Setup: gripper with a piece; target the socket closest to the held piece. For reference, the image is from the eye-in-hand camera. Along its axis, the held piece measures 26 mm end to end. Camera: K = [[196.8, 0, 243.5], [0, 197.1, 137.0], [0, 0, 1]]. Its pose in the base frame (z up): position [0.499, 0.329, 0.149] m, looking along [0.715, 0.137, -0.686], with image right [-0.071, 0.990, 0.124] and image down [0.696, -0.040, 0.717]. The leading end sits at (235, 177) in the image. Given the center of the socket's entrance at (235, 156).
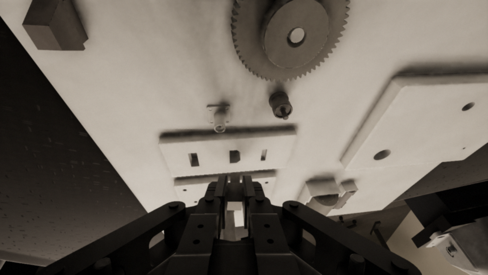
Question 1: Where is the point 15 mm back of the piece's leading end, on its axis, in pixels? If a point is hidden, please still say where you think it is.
(234, 193)
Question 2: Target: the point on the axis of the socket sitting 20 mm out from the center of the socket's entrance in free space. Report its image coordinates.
(237, 175)
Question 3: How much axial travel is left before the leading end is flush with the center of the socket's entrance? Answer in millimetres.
16.7 mm
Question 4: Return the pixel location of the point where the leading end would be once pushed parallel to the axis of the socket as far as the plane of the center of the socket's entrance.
(233, 161)
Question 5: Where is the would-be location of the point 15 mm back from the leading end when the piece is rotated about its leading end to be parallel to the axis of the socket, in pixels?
(236, 192)
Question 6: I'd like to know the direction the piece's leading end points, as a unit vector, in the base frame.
[-0.11, 0.10, -0.99]
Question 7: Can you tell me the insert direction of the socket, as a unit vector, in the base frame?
[0.00, 0.00, -1.00]
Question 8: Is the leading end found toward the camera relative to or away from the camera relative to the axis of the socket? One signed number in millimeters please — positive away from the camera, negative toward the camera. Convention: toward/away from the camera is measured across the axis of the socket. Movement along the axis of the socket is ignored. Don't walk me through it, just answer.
7.3
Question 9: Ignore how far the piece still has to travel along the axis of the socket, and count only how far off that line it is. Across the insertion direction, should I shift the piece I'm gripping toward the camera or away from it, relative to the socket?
I should shift it toward the camera.
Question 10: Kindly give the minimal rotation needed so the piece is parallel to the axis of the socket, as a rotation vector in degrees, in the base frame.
[-6, -7, 0]
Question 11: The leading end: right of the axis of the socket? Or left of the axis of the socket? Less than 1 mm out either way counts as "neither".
Left
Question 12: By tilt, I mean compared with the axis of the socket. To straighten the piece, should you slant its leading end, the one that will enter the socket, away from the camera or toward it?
away
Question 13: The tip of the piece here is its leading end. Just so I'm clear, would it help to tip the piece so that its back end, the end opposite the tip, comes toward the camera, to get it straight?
Yes
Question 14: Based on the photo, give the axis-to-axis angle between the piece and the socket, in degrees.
9°
